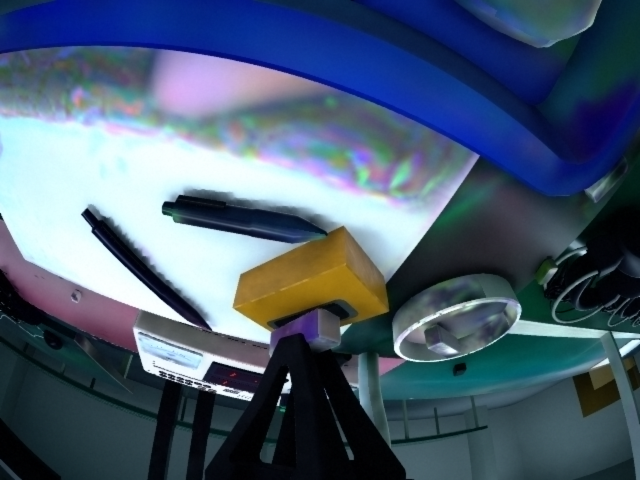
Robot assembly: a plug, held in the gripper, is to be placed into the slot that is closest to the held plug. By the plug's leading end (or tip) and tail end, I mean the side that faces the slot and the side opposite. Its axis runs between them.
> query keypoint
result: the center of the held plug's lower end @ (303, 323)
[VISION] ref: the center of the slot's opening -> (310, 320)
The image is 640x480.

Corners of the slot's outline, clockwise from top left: (271, 322), (335, 301), (352, 316), (290, 334)
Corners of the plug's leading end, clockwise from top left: (269, 330), (319, 304), (340, 314), (290, 337)
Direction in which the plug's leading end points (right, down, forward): [-0.03, -0.72, 0.69]
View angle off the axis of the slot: 61.2°
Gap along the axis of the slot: 2.3 mm
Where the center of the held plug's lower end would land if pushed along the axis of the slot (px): (303, 319)

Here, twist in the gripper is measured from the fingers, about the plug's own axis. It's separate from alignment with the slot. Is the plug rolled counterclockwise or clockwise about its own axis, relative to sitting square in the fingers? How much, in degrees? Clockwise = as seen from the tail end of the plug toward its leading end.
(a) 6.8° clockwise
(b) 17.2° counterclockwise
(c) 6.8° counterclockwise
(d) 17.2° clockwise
c

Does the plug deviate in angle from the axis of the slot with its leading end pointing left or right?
Left

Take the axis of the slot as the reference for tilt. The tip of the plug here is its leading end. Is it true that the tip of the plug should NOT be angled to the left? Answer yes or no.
yes

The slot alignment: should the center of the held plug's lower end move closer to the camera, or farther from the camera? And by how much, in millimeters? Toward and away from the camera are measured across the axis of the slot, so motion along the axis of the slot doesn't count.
Farther, 0.5 mm

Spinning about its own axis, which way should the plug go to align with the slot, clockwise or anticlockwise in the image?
It should go clockwise.

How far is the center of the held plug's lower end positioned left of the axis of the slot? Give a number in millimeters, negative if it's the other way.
3.7
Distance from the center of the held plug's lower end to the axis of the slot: 3.7 mm
